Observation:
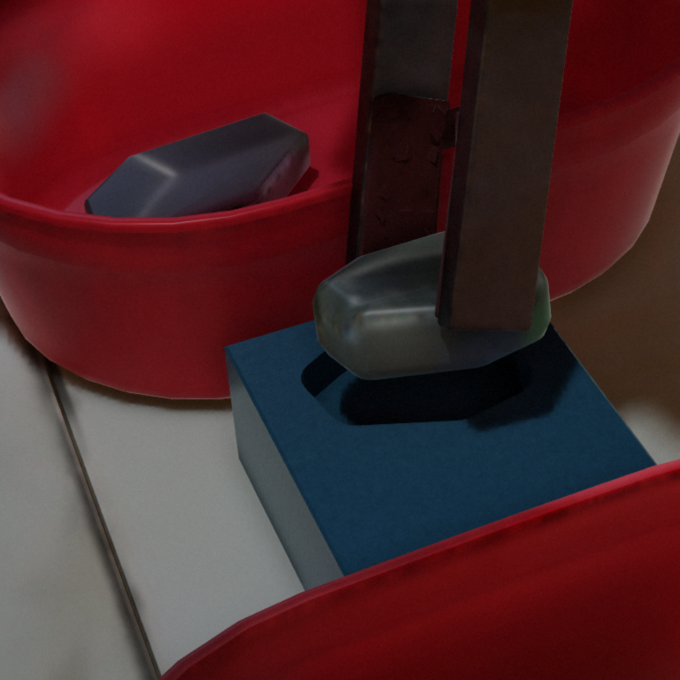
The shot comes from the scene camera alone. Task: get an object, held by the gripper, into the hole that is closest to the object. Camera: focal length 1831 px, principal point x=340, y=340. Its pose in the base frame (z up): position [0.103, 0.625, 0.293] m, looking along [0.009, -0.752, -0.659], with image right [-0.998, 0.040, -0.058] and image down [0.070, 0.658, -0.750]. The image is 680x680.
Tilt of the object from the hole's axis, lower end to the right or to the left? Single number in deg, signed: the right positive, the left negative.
5

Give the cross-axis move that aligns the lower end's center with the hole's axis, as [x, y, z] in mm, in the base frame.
[4.0, -3.8, 0.0]

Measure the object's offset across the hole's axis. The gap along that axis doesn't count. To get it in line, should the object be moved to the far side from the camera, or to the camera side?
To the far side from the camera, 3.6 mm.

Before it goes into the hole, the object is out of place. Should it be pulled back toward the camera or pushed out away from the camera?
Pushed out

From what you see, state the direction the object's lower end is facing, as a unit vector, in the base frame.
[-0.08, 0.18, -0.98]

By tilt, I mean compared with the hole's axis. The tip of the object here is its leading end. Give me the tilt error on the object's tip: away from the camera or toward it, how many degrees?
Toward the camera, 10°

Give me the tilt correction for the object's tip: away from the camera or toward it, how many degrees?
Away from the camera, 10°

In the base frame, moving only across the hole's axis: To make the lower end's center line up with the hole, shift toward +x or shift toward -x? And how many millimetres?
4.0 mm +x
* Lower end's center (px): x=435, y=342
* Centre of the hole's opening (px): x=416, y=371
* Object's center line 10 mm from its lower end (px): x=429, y=300
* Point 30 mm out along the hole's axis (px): x=411, y=260
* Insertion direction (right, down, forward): [0.06, 0.75, 0.66]
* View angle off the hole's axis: 48 degrees
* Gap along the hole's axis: 11.1 mm
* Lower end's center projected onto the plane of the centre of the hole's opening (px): x=437, y=382
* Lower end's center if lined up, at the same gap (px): x=414, y=331
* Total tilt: 12 degrees
